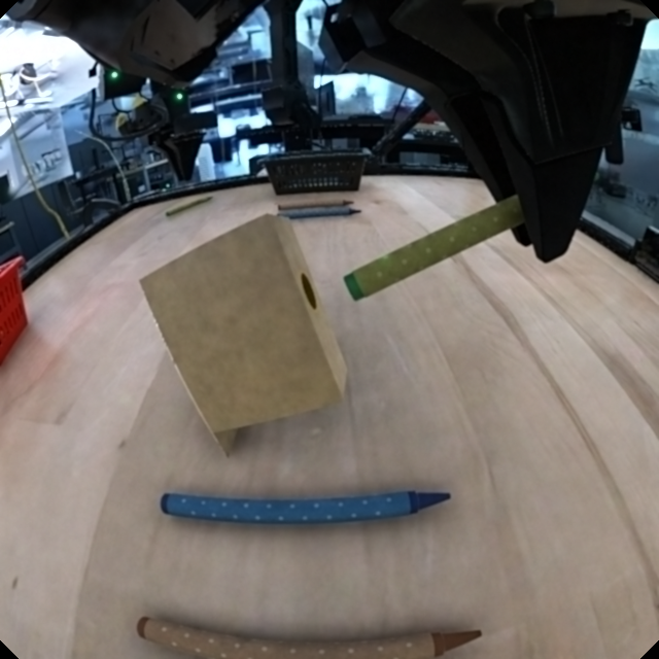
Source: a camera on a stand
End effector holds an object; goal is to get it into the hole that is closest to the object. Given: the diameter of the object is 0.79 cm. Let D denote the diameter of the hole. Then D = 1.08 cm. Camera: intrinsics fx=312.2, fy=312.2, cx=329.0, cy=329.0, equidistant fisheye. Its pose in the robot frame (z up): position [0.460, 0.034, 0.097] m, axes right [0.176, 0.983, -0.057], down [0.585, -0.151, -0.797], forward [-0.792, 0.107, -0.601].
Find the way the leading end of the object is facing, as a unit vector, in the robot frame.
[-0.05, -0.91, -0.40]
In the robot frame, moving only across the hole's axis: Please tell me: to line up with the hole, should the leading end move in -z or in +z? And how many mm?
+z, 2.1 mm
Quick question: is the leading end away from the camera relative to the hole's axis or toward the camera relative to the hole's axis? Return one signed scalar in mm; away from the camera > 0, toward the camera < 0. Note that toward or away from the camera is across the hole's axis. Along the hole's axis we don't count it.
-1.1
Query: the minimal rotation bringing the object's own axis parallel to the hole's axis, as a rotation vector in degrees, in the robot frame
[-5, 2, -4]
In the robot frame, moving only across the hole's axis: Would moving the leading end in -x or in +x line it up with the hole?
-x
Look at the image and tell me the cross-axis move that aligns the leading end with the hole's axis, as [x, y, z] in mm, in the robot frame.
[-2.6, -0.3, 2.1]
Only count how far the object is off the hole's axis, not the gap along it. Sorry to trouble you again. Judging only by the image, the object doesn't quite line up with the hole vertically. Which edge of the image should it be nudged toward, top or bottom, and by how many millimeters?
Top, 3.2 mm
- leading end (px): (349, 289)
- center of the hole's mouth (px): (309, 291)
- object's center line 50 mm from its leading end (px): (506, 214)
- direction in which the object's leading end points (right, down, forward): [-0.88, 0.43, 0.19]
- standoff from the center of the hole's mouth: 10.7 mm
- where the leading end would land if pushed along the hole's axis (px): (312, 302)
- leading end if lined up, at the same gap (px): (345, 278)
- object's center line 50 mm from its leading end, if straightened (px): (517, 235)
